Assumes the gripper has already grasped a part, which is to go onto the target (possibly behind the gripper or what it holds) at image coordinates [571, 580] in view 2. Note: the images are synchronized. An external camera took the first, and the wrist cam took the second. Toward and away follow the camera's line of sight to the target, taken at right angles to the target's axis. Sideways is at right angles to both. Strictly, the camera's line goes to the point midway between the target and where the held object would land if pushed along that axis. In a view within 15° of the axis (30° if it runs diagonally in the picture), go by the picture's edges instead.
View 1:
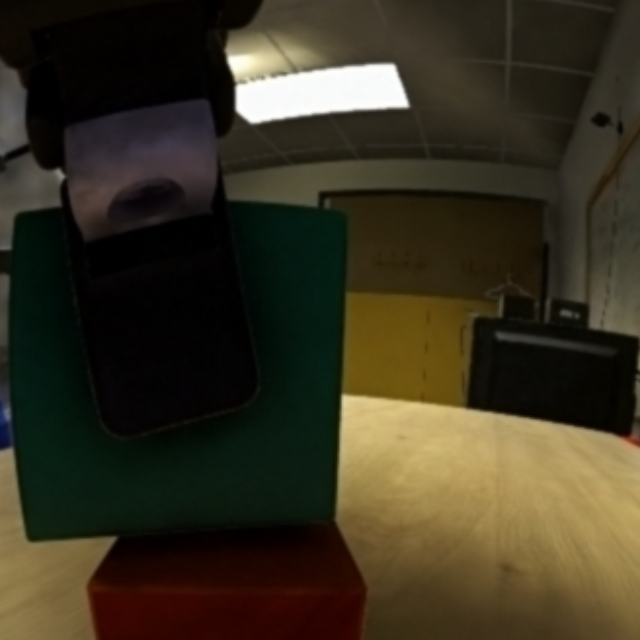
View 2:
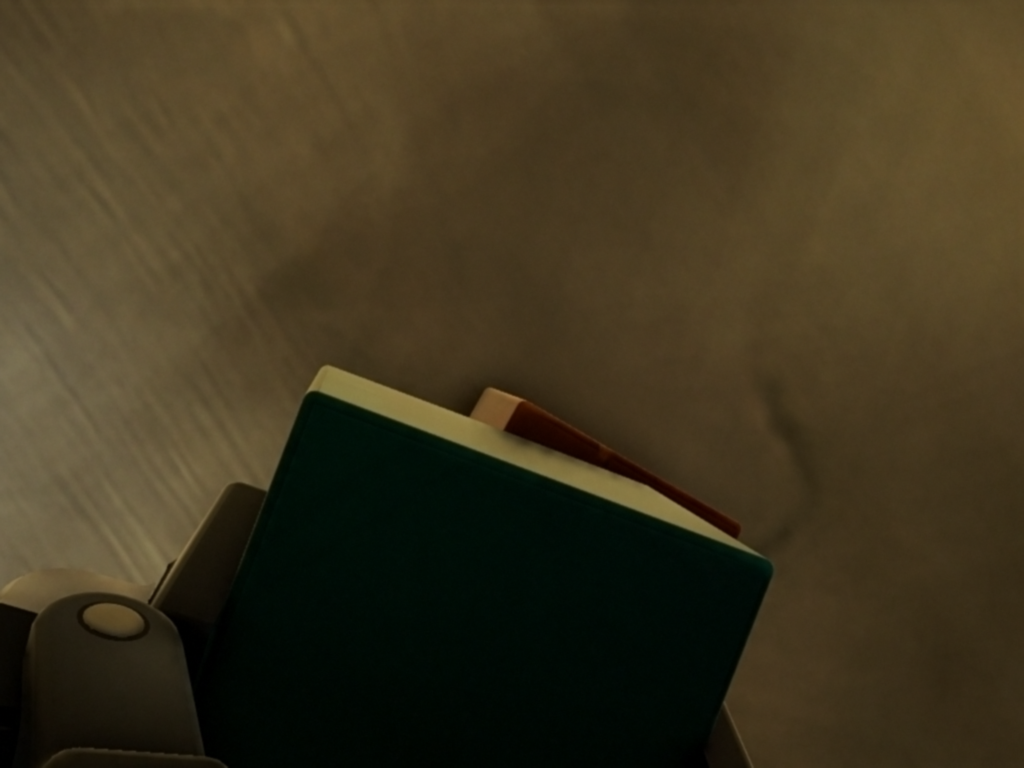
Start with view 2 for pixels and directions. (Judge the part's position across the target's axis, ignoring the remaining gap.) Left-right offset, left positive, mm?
18.4 mm

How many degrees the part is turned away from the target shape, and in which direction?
9° counterclockwise

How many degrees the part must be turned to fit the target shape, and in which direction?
9° clockwise

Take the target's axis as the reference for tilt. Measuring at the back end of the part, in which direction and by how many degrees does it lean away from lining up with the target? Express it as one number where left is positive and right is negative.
+2°

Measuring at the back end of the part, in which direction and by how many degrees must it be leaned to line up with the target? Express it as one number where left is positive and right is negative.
-2°

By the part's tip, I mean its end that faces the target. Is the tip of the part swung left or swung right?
It's swung right.
